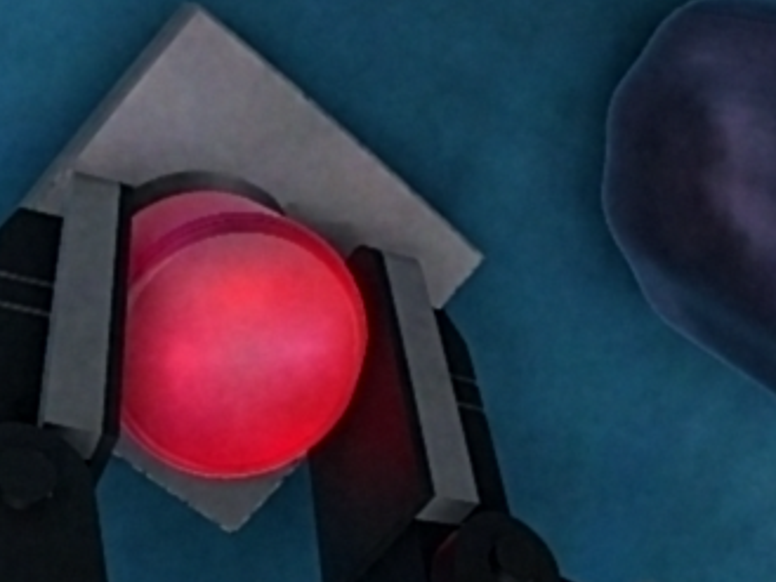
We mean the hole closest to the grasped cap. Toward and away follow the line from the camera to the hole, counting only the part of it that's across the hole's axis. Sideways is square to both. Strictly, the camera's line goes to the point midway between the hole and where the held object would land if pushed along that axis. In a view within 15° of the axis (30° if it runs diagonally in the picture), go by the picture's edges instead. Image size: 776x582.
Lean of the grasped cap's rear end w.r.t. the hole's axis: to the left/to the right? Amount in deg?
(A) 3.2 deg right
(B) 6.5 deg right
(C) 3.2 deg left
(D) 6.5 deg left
B

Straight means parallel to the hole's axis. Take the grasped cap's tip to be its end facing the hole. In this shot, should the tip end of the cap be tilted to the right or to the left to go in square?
It should be tilted to the right.

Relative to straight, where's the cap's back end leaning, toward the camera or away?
It's leaning toward the camera.

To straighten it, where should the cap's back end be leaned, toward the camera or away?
It should be leaned away from the camera.

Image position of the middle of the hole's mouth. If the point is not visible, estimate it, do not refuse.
x=195, y=288

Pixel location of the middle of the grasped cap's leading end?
x=203, y=310

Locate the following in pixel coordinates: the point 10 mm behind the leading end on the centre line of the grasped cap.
x=221, y=331

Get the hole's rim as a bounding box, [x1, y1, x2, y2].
[75, 170, 312, 398]

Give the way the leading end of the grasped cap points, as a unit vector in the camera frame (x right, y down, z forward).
[-0.17, -0.29, 0.94]

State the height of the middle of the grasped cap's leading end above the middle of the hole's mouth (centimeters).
1.0 cm

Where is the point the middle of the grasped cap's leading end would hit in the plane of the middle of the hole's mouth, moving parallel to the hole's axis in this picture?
x=194, y=288
